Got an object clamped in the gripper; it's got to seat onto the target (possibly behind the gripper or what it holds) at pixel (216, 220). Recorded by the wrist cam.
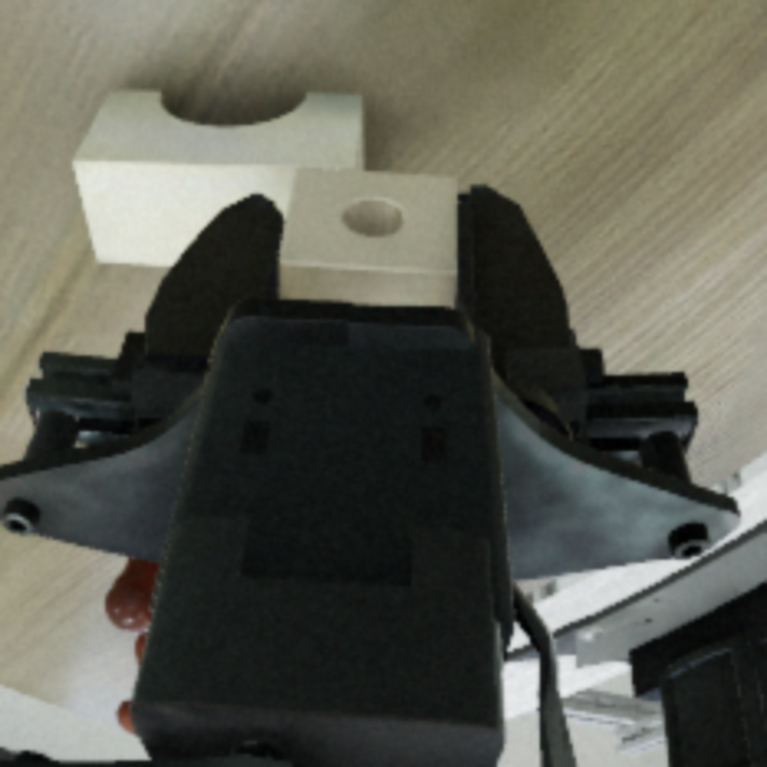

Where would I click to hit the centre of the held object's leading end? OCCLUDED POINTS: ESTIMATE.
(372, 229)
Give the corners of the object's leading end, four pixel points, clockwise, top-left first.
(295, 163), (457, 174), (442, 289), (294, 279)
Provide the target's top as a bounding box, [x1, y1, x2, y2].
[71, 159, 358, 275]
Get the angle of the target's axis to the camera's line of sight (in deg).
42 degrees
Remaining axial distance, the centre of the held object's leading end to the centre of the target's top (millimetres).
11 mm
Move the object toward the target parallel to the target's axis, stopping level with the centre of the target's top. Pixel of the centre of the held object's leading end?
(374, 194)
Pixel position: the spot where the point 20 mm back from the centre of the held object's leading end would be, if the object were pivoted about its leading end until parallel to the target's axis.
(367, 302)
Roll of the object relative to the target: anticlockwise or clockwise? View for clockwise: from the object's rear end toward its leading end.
Clockwise
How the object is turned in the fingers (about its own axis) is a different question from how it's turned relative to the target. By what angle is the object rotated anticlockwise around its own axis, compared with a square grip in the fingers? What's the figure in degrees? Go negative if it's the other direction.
-3
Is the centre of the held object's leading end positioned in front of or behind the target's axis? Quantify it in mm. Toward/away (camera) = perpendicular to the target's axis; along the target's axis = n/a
In front, 15 mm
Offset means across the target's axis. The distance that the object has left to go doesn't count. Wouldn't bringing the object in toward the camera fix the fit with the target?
No
